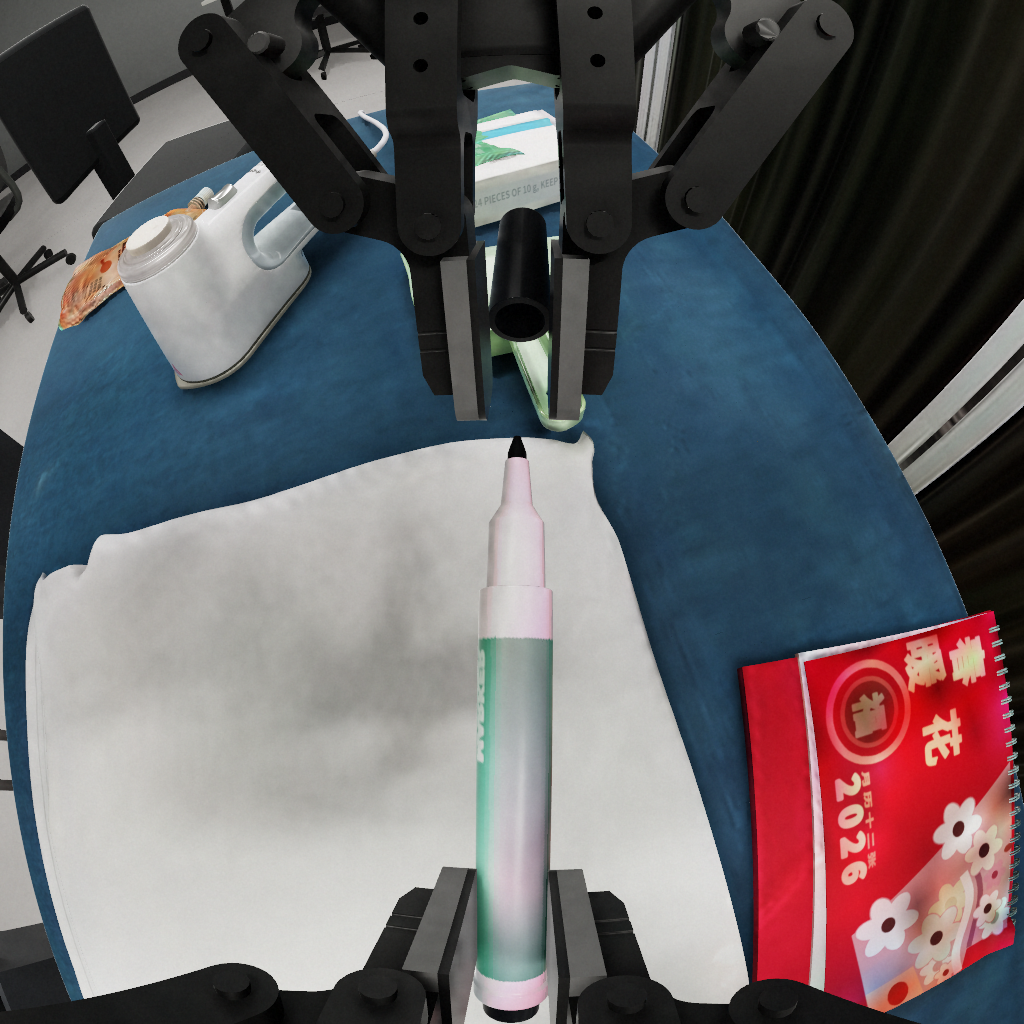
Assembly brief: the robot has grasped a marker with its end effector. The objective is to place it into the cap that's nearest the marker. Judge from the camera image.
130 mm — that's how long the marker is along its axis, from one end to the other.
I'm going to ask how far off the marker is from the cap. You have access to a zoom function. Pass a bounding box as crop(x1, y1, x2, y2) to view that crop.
crop(360, 290, 710, 640)
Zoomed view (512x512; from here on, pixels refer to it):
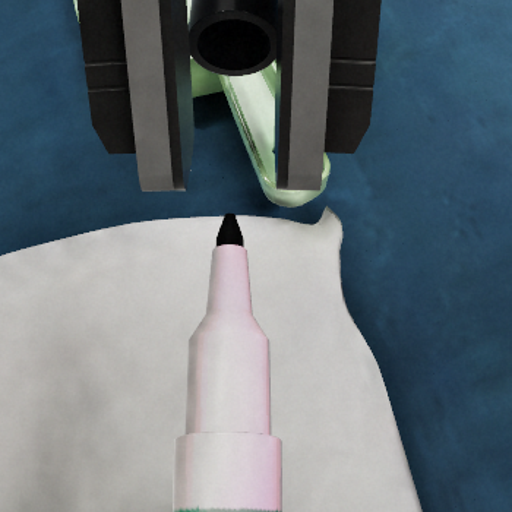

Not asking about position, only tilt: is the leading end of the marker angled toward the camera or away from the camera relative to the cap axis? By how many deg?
Toward, 7°

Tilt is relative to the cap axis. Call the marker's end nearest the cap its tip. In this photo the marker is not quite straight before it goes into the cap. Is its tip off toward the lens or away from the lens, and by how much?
Toward the lens, 7°

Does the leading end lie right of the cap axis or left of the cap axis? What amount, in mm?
0 mm

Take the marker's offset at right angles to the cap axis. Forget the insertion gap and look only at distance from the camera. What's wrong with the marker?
Too far from the camera.

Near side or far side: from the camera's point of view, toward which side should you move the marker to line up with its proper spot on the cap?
Near side

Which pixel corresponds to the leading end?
x=230, y=215

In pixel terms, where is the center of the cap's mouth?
x=233, y=45

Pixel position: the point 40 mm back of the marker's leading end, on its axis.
x=227, y=482

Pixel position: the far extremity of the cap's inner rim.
x=233, y=70

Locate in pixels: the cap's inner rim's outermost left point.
x=197, y=44

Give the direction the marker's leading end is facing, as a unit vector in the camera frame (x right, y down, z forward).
[0.01, -0.95, 0.30]

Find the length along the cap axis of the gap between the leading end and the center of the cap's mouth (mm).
31 mm

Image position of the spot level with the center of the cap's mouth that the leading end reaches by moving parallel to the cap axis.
x=234, y=66

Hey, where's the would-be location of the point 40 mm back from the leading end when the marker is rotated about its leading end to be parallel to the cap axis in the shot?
x=221, y=477

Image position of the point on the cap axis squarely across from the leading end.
x=229, y=196
